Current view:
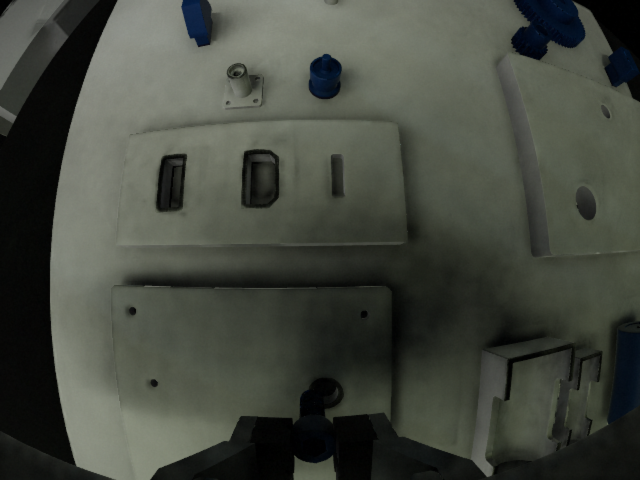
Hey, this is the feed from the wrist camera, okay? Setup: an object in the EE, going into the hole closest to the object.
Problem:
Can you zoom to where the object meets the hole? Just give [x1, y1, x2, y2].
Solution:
[250, 360, 360, 470]
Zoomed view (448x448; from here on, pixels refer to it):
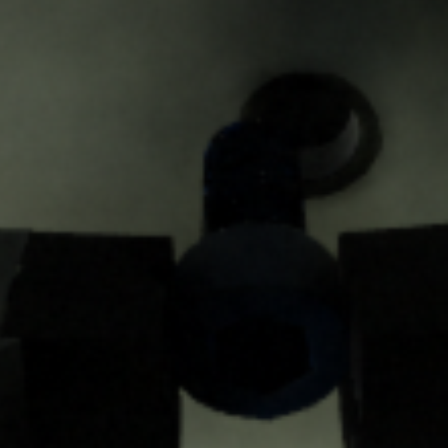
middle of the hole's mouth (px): (308, 136)
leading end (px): (251, 156)
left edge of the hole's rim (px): (255, 139)
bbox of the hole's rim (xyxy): [256, 88, 359, 182]
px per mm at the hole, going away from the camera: 10.0
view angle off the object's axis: 30°
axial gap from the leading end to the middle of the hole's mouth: 5.8 mm
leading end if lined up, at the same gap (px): (311, 159)
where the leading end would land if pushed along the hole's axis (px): (251, 133)
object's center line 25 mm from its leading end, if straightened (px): (252, 286)
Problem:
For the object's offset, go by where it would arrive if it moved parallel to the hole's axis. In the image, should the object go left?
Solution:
No
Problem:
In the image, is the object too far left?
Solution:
Yes
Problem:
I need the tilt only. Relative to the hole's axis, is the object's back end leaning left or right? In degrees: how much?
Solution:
0°
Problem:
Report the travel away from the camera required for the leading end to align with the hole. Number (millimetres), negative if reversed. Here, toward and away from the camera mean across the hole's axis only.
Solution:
0.6
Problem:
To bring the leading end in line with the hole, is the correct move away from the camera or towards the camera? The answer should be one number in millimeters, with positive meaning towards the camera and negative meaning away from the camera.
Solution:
-0.6
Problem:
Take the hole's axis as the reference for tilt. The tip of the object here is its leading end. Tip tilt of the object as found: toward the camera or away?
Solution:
As found, the tip is tilted 9° toward the camera.
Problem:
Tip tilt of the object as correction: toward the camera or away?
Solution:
As correction, the tip should be tilted 9° away from the camera.
